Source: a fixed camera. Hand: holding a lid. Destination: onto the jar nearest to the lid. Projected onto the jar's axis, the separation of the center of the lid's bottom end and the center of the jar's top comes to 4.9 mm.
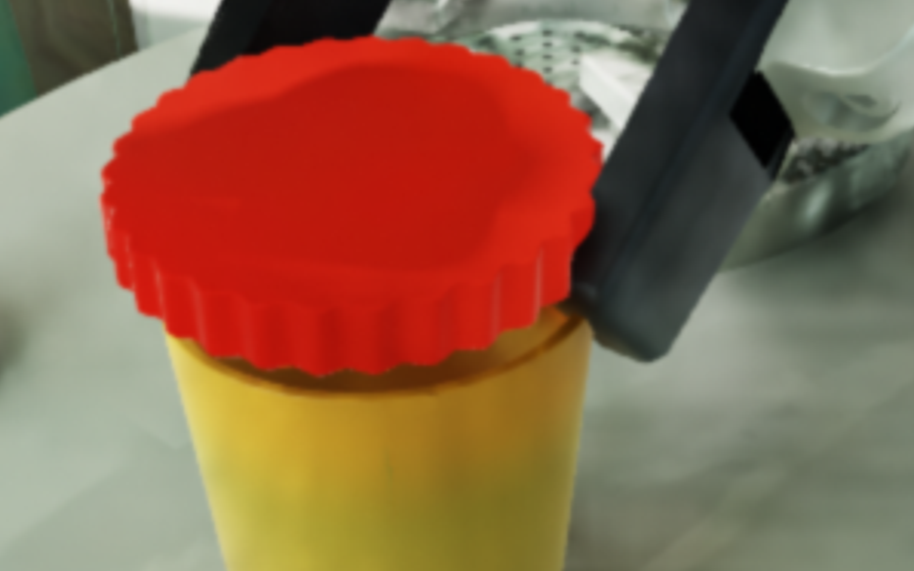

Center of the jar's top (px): [372, 270]
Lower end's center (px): [348, 218]
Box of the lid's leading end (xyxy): [108, 93, 600, 378]
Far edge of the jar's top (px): [363, 170]
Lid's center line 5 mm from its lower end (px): [346, 178]
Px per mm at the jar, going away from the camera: 4.9
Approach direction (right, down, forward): [0.14, 0.84, 0.52]
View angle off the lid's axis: 55 degrees
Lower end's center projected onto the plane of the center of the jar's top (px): [351, 259]
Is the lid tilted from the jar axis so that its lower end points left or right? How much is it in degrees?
Left, 1 degree
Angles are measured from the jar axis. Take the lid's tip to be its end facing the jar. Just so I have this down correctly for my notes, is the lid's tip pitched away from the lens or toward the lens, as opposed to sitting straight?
Away
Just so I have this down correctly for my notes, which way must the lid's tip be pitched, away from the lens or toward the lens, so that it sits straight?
Toward
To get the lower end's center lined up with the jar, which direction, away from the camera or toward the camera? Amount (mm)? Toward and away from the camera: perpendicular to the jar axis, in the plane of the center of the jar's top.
Toward, 2.6 mm
